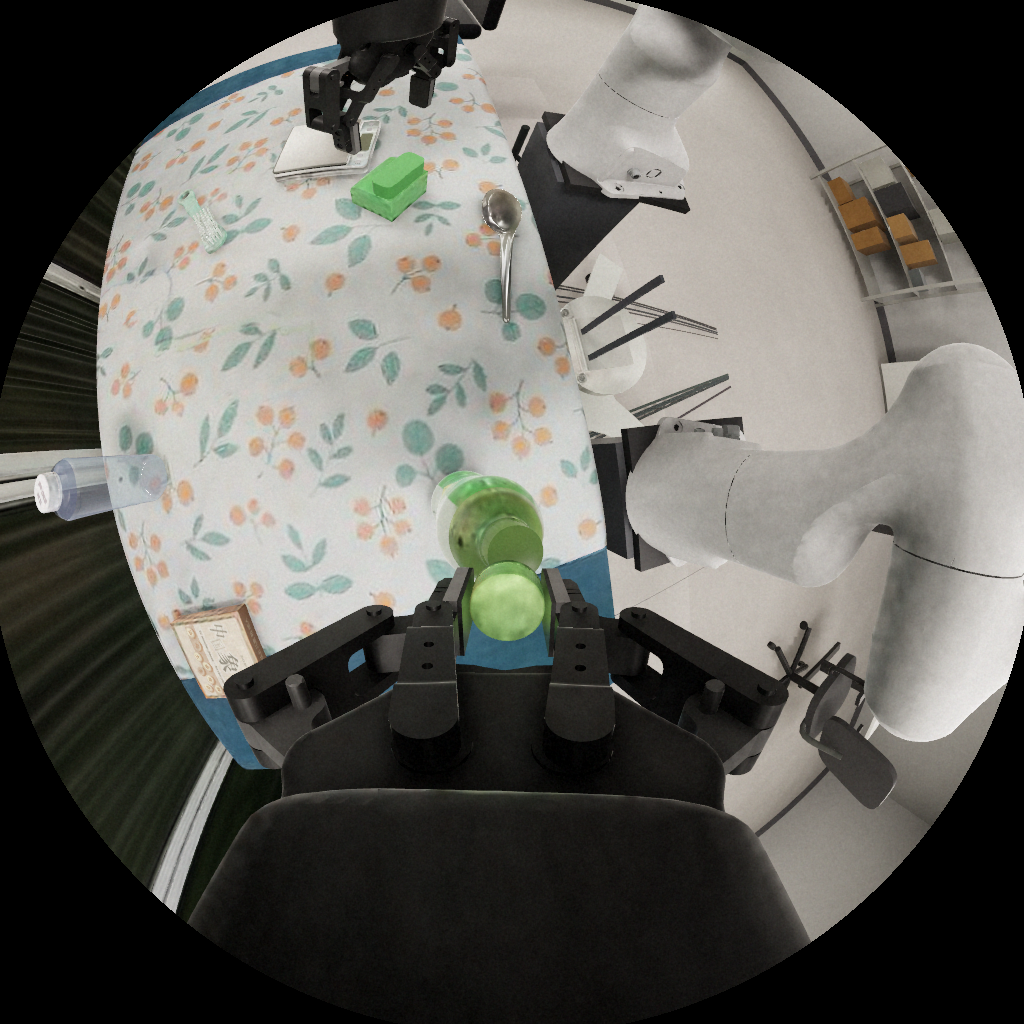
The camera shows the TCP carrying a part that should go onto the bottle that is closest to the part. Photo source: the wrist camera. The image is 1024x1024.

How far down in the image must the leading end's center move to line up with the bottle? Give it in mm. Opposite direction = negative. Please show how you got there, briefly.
Leading end at (507, 593), bottle at (516, 553)
Gap along the axis ≈ 4.3 mm
Pushed straight on, it lands at (505, 589)
Its miss has a component of 35.2 px down in the image
Scale that way ≈ 2.16 px/mm
Offset = 35.2 / 2.16 = 16.3 mm
Answer: -16.3
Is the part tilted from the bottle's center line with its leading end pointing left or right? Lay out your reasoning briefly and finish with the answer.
Leading end at (507, 593)
10 mm back along its center line: (507, 602)
If it were straight, that would be at (513, 602)
The difference has a component of 6.0 px left
At about 2.4 px/mm, that's 6.0 / 2.4 = 2.5 mm
Its back end leans asin(2.5 / 10) = 14° that way, so its leading end points right
Answer: Right
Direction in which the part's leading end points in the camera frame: [0.01, -0.15, 0.99]
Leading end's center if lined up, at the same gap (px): (518, 556)
